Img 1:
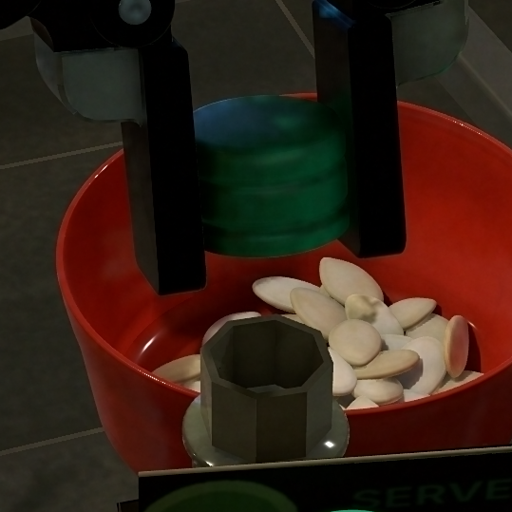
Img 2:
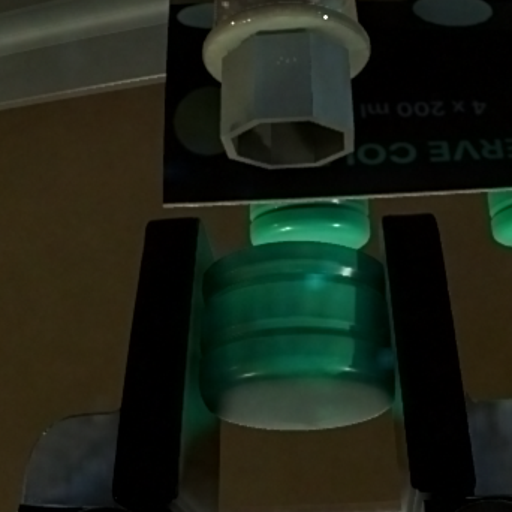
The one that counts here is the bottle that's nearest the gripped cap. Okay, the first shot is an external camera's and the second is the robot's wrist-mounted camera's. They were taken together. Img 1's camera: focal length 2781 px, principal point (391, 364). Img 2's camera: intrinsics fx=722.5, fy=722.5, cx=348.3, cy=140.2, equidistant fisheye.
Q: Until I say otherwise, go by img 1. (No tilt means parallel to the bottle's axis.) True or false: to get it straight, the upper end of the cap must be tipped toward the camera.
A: True
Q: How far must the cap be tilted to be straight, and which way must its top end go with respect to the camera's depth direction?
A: 15 degrees, top end toward the camera
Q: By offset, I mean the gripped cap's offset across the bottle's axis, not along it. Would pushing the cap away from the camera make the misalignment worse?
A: Yes
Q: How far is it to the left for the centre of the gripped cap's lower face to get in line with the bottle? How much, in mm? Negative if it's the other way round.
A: -0.4
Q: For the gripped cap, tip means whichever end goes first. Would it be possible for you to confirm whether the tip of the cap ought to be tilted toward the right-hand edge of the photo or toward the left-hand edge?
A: It ought to be tilted toward the left-hand edge.
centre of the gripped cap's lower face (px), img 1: (265, 226)
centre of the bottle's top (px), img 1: (266, 355)
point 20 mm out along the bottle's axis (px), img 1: (268, 253)
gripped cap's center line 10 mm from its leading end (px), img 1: (261, 165)
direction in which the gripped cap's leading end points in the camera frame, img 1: [0.05, 0.90, 0.43]
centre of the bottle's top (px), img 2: (288, 144)
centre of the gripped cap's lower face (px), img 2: (296, 286)
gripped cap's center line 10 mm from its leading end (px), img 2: (297, 355)
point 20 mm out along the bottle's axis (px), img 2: (294, 276)
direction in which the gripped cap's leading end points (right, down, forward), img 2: [-0.04, -0.79, 0.62]
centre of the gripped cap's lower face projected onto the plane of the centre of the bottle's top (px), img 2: (290, 134)
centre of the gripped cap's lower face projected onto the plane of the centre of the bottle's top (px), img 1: (264, 339)
